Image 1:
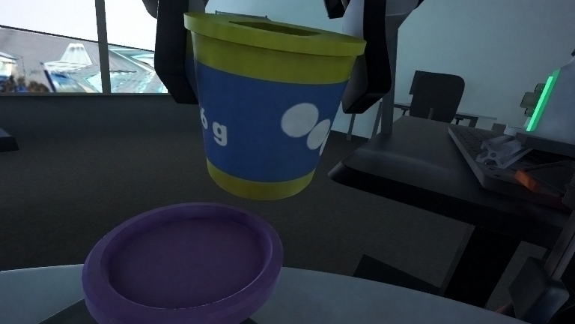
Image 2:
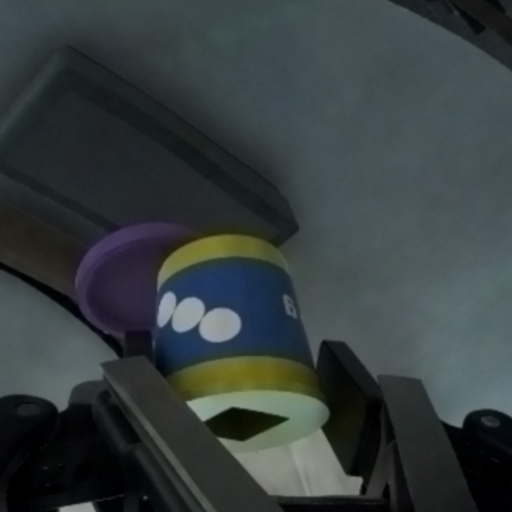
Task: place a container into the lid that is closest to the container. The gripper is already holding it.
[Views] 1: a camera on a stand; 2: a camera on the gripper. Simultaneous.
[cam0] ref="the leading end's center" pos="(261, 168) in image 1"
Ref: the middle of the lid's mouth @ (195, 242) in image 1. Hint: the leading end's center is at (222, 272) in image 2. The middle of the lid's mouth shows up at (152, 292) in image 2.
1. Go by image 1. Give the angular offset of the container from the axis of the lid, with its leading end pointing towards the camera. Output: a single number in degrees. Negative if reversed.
-12

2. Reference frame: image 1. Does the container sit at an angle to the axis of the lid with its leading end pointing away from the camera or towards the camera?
away

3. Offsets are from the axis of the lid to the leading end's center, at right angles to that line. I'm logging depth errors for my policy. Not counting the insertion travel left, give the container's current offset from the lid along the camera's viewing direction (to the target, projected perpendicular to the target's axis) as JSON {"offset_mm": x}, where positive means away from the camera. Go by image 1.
{"offset_mm": 23.3}

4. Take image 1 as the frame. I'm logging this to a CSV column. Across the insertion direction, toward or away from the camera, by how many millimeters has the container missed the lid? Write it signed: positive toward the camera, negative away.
-23.3
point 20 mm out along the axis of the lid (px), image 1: (198, 178)
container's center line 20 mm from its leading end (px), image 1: (267, 117)
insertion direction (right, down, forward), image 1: [-0.14, 0.94, 0.31]
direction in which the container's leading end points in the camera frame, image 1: [-0.14, 0.85, 0.51]
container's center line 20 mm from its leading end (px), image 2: (229, 332)
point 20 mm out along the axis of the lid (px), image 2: (157, 338)
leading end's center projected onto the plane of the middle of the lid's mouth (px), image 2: (214, 238)
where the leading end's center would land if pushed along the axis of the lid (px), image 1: (257, 206)

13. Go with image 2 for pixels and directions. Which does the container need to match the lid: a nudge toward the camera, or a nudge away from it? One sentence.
It needs a nudge away from the camera.
